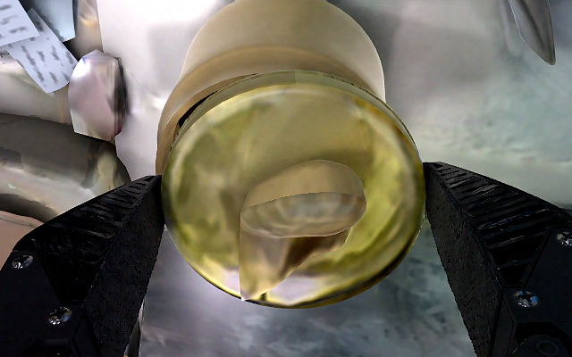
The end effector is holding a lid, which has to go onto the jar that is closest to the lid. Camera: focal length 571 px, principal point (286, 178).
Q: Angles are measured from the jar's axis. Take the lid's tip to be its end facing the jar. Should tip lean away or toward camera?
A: toward

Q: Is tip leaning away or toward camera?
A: away

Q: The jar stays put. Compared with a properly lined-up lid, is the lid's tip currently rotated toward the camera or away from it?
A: The tip is rotated 5° away from the camera.

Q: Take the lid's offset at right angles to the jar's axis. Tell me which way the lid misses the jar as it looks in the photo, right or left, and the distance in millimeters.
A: Right, 7.4 millimeters

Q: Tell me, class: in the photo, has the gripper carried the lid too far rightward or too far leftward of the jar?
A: It has carried it too far rightward.

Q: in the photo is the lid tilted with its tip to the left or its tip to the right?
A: left

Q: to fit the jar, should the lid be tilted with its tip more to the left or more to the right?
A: right

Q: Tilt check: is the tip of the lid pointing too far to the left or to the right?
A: left
